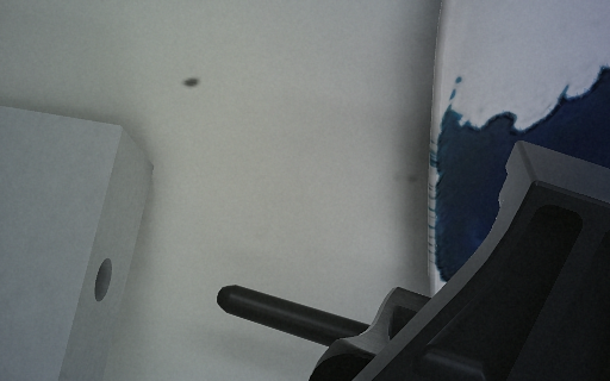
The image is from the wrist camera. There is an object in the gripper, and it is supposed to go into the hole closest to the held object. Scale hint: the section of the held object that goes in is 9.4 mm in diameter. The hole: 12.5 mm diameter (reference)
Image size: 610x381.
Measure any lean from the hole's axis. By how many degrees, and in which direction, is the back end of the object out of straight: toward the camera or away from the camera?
5°, away from the camera
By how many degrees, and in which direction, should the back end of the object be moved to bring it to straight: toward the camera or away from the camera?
5°, toward the camera
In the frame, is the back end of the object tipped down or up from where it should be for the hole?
down
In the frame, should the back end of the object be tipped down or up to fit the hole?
up
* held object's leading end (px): [217, 294]
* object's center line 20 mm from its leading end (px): [285, 315]
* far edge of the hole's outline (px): [110, 280]
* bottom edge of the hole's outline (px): [98, 301]
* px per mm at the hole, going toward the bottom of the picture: 3.6
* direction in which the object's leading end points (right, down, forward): [-0.95, -0.30, 0.00]
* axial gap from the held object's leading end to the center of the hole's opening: 33.0 mm
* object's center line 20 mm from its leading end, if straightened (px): [287, 306]
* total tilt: 9°
